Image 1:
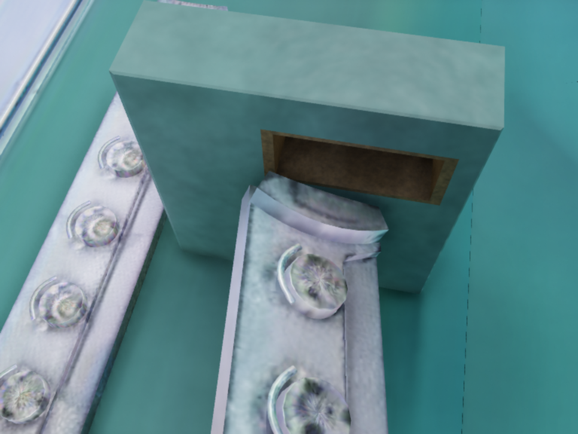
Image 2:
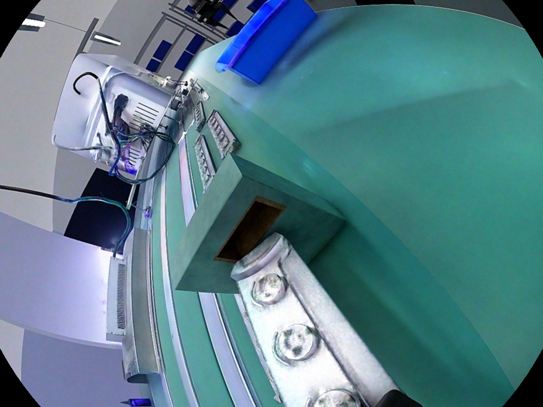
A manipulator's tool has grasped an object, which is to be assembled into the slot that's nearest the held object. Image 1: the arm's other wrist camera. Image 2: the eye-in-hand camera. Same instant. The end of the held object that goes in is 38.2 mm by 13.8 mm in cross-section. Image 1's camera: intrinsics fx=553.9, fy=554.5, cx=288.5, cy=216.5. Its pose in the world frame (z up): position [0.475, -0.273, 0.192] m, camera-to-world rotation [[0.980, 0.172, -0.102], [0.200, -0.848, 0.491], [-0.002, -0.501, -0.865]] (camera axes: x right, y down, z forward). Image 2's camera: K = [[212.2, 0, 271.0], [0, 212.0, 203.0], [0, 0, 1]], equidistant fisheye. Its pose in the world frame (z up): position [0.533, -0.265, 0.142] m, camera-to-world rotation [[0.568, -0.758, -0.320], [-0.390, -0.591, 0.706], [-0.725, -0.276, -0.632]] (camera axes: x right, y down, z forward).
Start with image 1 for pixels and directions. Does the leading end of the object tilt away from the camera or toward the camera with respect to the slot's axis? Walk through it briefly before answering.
If it were straight, the object would be seen about 59° from end-on
It's seen about 49° from end-on
Its tail end leans 59 - 49 = 10° toward the camera, so its leading end points away from the camera
Answer: away
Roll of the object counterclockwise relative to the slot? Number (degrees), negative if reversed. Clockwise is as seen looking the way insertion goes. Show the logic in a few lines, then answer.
Across its leading end, its midline runs from [250, 183] to [374, 223]
Matched to the slot, that would run from [246, 201] to [383, 206]
So it's rolled about 23° clockwise
Answer: -23
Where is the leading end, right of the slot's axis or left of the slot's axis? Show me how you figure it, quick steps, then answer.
Leading end at [314, 204], slot at [354, 169]
Gap along the axis ≈ 5.5 mm
Pushed straight in, it lands at [318, 188]
Its miss has a component of 31.6 px left
Scale that way ≈ 3.67 px/mm
Offset = 31.6 / 3.67 = 8.6 mm
Answer: left
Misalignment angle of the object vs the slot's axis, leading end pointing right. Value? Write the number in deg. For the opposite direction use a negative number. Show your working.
Leading end at [314, 204]
50 mm back along its center line: [311, 375]
If it were straight, that would be at [276, 383]
The difference has a component of 32.6 px right
At about 4.4 px/mm, that's 32.6 / 4.4 = 7.4 mm
Its tail end leans asin(7.4 / 50) = 9° that way, so its leading end points left
Answer: -9
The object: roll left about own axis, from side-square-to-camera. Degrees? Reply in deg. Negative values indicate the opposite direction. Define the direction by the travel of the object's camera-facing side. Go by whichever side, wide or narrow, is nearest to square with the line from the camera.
-24
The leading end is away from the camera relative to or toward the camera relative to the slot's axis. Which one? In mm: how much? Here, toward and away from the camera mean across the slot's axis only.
away, 12.2 mm
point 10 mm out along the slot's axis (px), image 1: [348, 200]
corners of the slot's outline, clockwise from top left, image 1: [272, 134], [444, 160], [429, 201], [275, 176]
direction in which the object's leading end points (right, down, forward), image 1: [0.04, -0.77, 0.64]
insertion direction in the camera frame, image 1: [0.20, -0.85, 0.49]
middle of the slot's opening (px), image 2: [248, 234]
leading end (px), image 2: [258, 255]
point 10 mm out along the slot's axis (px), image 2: [254, 247]
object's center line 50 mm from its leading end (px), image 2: [294, 322]
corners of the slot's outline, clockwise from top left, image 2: [255, 200], [282, 209], [242, 260], [216, 257]
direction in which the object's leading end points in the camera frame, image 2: [-0.35, -0.41, 0.84]
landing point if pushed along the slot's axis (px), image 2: [255, 248]
